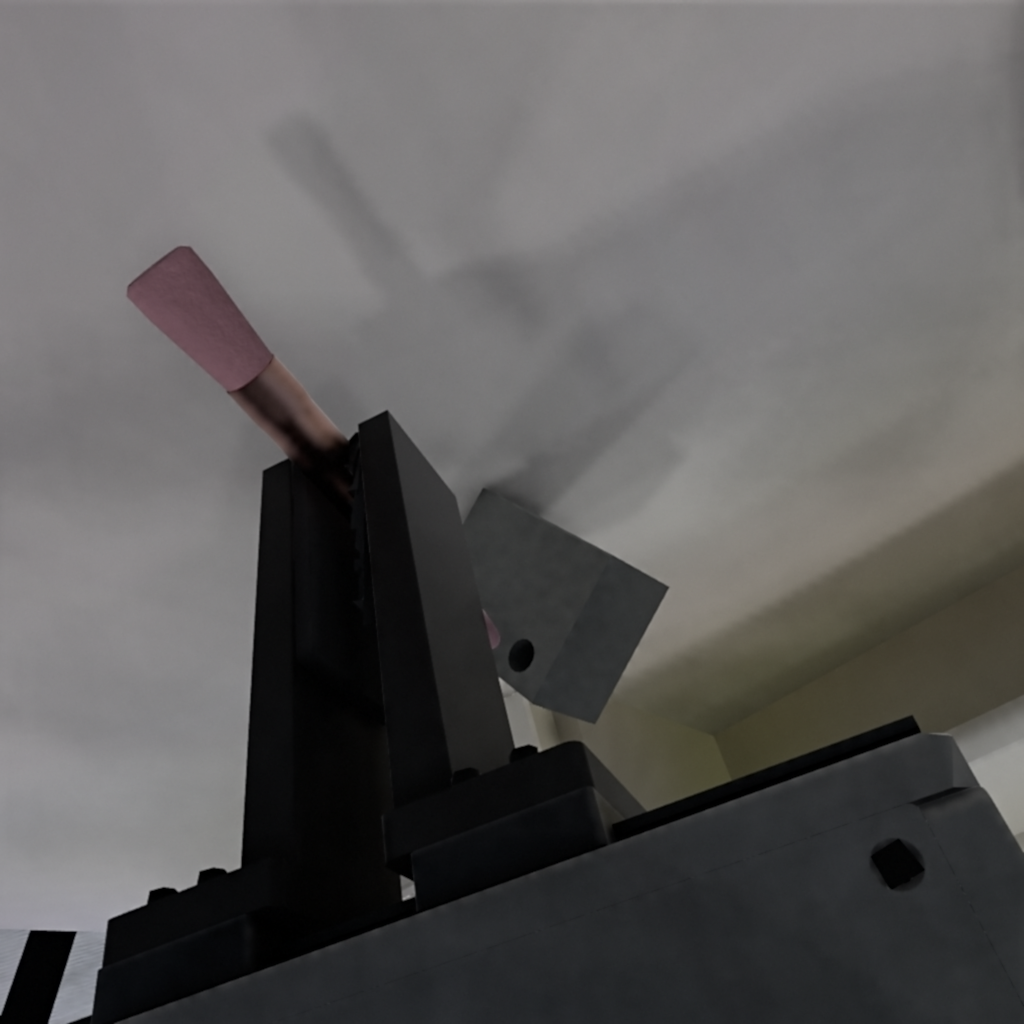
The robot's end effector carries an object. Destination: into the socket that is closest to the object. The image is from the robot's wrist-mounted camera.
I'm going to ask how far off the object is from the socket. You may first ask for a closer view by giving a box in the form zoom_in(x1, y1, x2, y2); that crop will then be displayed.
zoom_in(450, 610, 550, 710)
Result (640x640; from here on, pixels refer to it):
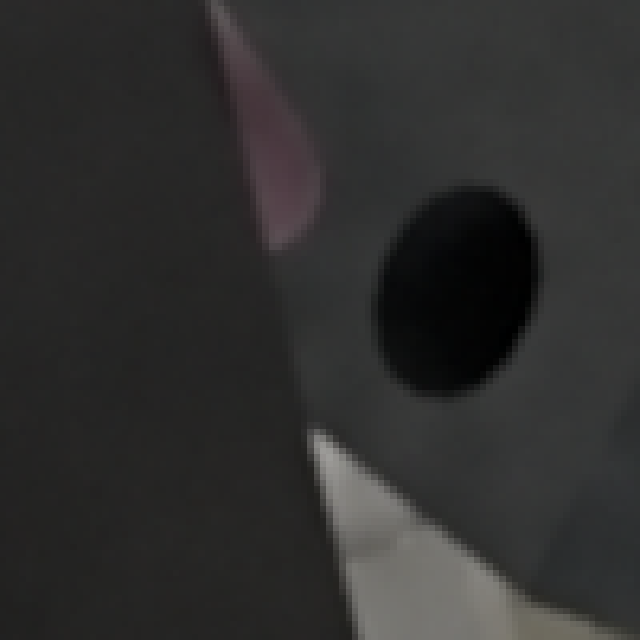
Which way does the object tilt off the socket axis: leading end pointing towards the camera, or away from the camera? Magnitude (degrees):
away, 9 degrees
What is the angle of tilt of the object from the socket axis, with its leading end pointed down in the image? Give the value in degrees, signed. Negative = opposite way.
17
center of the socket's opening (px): [455, 291]
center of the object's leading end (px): [278, 211]
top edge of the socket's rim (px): [494, 186]
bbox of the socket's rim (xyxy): [373, 184, 539, 399]
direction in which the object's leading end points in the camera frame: [0.41, 0.58, 0.70]
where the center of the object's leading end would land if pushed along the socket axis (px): [462, 282]
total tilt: 19 degrees
